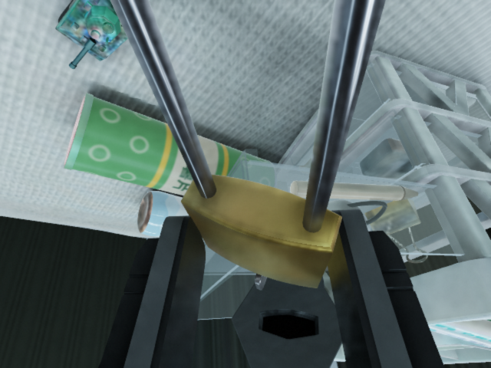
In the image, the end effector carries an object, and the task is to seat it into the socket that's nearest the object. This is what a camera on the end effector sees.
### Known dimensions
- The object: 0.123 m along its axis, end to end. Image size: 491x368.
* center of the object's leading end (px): [266, 272]
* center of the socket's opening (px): [288, 323]
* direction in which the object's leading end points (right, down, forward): [0.10, 0.53, 0.84]
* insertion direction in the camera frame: [0.13, 0.51, 0.85]
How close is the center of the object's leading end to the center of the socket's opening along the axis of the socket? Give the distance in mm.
Hard to tell when looking along the axis: roughly 109 to 133 mm. A look from the side would help.
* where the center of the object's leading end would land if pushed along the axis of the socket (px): [277, 312]
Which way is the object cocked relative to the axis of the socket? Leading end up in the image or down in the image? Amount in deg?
1° down
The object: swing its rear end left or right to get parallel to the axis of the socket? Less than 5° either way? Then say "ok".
ok
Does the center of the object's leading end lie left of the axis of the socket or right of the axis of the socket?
left
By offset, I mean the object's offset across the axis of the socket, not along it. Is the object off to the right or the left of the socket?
It's off to the left.
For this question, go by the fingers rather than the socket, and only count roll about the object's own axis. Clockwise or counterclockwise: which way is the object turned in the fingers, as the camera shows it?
clockwise
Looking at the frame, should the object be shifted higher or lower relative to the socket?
Lower
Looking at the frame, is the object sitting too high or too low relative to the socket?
Too high
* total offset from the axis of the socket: 10.3 mm
